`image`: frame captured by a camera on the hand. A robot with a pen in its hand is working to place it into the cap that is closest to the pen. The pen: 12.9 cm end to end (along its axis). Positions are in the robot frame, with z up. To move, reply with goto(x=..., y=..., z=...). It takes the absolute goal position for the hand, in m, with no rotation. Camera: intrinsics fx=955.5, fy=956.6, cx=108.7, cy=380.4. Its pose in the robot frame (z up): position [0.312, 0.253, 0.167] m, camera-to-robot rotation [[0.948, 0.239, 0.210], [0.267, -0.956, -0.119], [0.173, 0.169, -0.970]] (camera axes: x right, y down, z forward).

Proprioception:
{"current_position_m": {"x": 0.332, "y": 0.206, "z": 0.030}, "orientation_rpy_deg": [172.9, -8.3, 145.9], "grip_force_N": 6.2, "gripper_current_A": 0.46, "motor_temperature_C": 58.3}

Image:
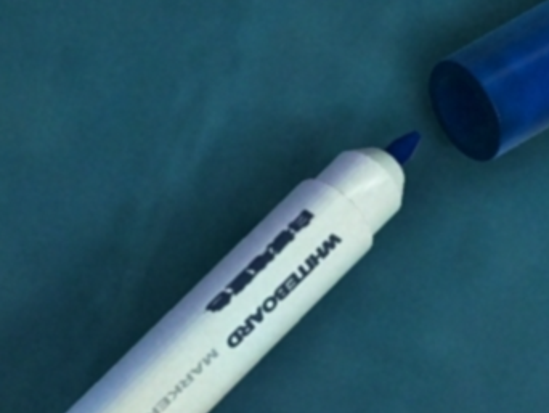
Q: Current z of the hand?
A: 0.030

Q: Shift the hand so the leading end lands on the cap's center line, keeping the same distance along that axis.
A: goto(x=0.333, y=0.205, z=0.025)
